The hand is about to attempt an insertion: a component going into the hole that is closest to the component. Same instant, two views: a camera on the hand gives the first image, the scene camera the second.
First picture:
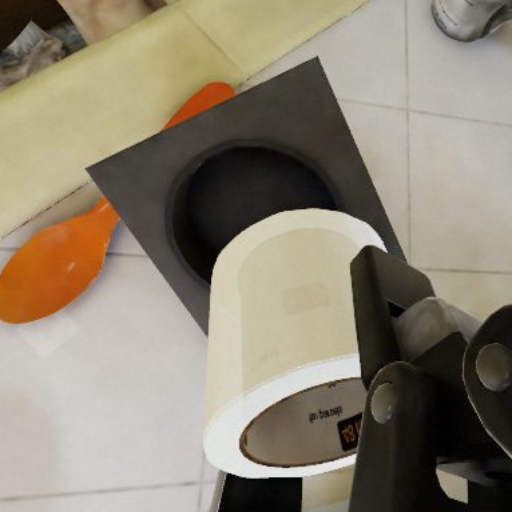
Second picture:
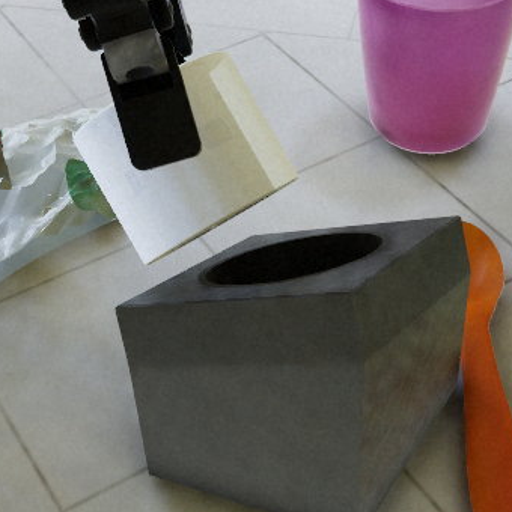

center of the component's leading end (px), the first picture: [303, 277]
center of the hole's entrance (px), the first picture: [257, 228]
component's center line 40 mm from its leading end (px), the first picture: [326, 393]
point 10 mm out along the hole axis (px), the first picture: [252, 239]
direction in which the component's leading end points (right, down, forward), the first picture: [-0.23, -0.60, 0.76]
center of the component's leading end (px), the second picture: [222, 222]
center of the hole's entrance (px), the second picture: [293, 257]
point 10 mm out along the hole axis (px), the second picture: [287, 228]
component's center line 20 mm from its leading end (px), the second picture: [192, 169]
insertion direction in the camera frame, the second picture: [0.21, 0.96, 0.17]
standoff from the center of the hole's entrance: 16.6 mm
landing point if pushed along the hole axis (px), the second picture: [233, 270]
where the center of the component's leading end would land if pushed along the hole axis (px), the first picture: [304, 255]

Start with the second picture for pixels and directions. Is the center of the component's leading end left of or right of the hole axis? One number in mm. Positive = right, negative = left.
-20.4

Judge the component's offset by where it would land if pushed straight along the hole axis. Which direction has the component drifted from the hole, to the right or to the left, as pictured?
It has drifted to the left.

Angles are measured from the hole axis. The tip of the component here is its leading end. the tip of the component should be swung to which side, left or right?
left

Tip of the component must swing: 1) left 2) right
1

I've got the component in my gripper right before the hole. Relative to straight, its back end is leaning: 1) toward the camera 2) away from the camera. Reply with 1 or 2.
2

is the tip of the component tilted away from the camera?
no
